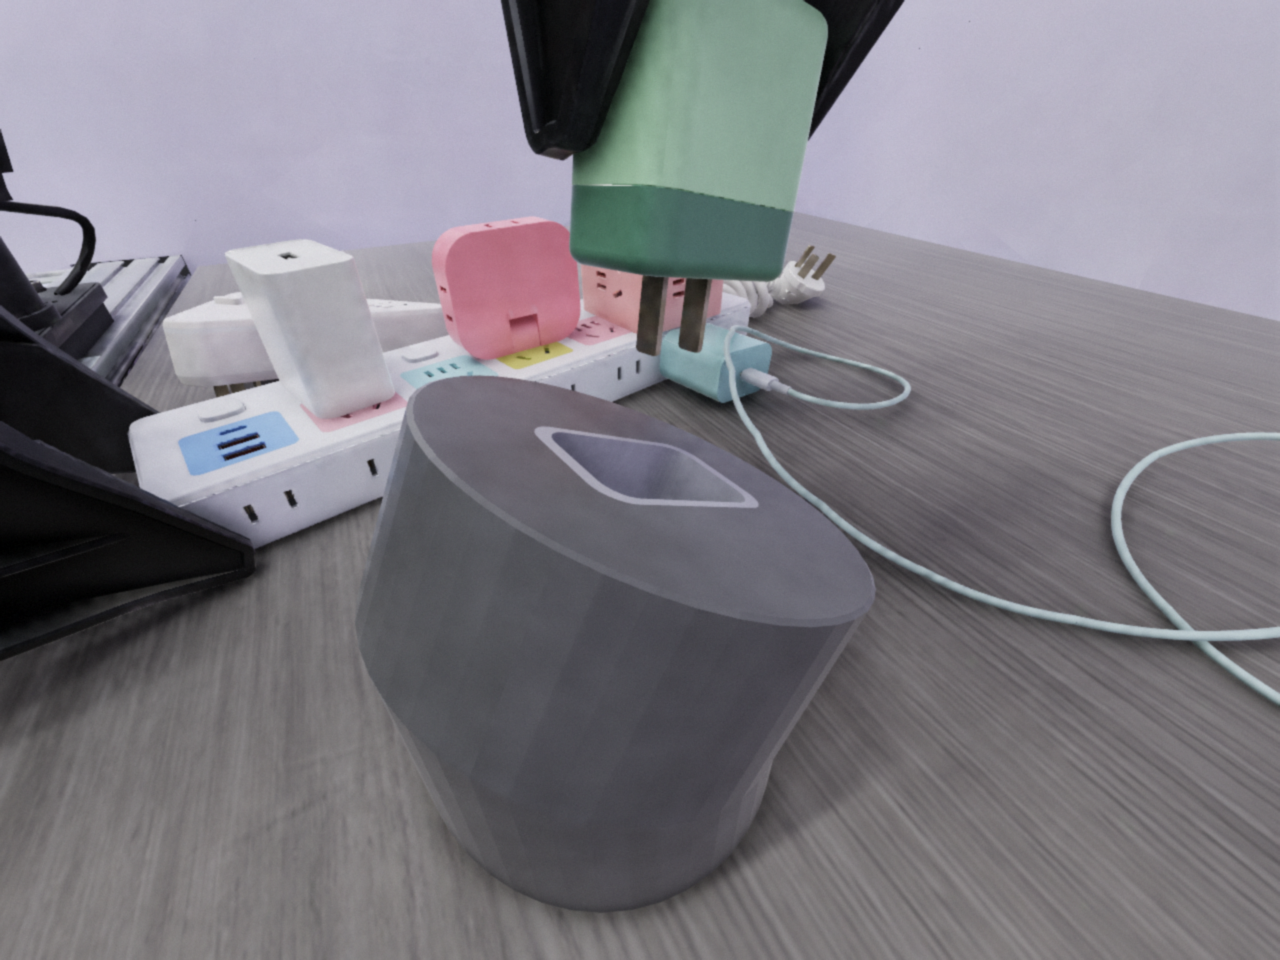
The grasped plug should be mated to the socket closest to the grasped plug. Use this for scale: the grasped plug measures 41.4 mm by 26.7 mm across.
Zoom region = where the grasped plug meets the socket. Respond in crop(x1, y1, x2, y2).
crop(190, 0, 980, 790)
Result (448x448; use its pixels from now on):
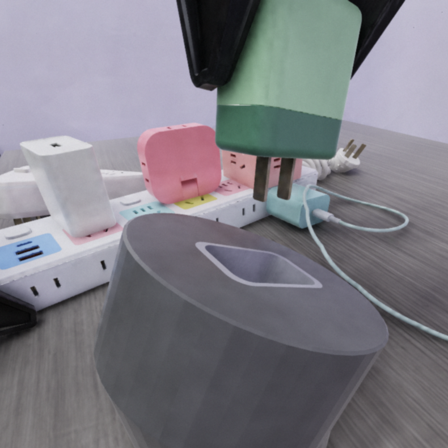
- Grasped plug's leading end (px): [271, 199]
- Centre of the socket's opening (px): [262, 265]
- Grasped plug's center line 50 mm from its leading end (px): [290, 39]
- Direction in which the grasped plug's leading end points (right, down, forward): [-0.10, 0.91, 0.41]
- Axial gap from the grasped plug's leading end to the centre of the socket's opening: 23.4 mm
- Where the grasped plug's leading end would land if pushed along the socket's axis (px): [249, 254]

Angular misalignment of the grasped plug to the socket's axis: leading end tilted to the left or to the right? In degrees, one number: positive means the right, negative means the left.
16

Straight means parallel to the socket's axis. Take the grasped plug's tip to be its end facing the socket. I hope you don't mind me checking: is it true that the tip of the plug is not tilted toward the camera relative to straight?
Yes

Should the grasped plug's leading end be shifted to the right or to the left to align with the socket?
Right

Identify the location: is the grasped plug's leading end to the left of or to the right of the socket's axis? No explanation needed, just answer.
Left

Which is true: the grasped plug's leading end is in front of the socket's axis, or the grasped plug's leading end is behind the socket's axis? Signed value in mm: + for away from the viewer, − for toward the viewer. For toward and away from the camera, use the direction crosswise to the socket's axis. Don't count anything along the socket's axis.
6.6

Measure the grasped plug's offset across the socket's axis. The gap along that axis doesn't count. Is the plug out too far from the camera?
Yes
